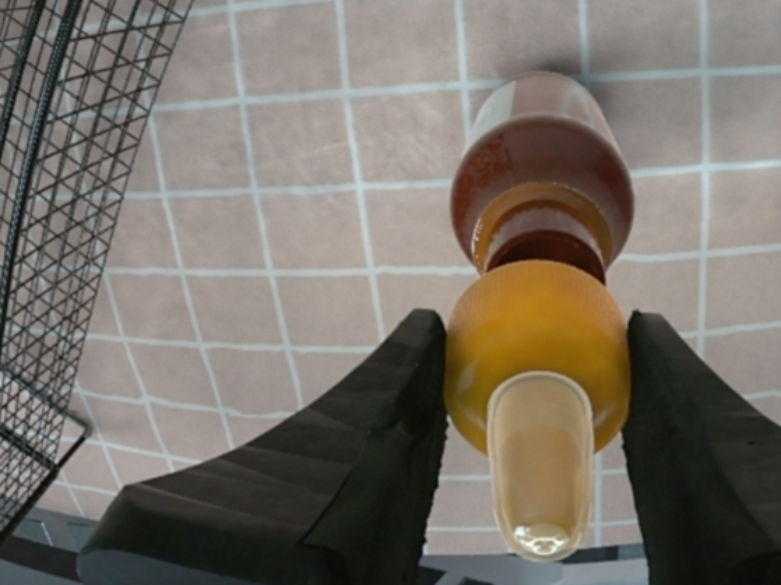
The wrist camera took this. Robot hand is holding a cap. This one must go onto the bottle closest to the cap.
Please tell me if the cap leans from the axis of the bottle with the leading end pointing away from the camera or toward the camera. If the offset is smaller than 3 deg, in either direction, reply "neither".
neither
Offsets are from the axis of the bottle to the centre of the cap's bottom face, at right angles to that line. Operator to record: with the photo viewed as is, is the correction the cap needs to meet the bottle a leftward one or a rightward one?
Rightward
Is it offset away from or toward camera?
Away
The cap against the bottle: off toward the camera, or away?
away
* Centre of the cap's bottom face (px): [536, 340]
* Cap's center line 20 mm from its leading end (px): [536, 404]
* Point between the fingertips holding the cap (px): [536, 355]
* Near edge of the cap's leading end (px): [534, 258]
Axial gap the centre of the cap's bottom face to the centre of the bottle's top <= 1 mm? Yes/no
No
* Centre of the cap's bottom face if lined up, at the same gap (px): [546, 327]
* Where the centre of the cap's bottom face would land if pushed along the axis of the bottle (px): [536, 298]
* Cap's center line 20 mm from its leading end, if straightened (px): [536, 405]
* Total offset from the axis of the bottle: 3 mm
